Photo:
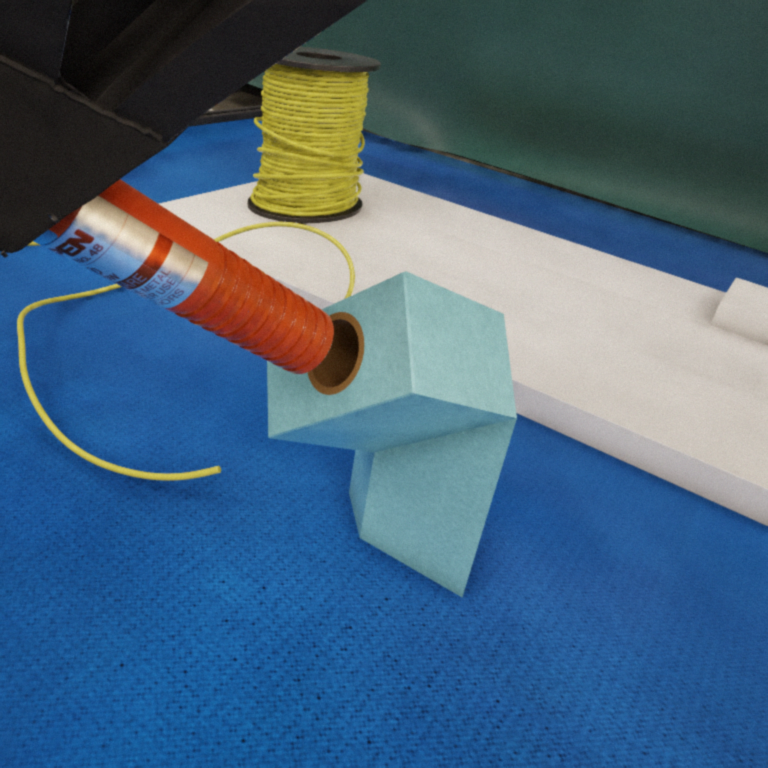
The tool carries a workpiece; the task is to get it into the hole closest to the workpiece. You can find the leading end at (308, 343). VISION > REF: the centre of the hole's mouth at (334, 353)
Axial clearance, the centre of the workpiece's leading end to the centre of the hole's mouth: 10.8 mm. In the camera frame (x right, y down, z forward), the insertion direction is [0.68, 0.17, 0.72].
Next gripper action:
Tilt the workpiece's rear end 11° toward the bottom of the picture and 4° away from the viewer, pivoting on its leading end. Shift the workpiece 0.8 mm toward the bottom of the picture and 2.4 mm away from the viewer. Then slide it straight in.
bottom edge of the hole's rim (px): (325, 386)
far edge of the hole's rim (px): (312, 347)
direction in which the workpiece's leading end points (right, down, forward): [0.57, 0.33, 0.75]
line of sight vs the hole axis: 49°
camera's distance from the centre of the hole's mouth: 17.4 cm
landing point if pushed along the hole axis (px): (340, 351)
